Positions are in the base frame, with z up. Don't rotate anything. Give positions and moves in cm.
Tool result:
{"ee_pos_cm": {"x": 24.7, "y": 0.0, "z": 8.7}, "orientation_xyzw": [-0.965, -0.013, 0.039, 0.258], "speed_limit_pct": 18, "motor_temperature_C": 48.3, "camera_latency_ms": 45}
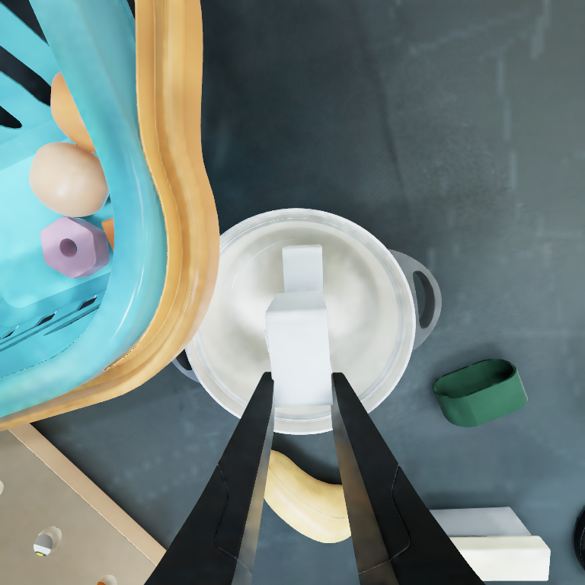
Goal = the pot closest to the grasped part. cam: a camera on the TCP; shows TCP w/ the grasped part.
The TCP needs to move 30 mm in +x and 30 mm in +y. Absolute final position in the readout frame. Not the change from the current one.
{"x": 27.7, "y": 3.0, "z": 8.7}

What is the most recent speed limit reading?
18%
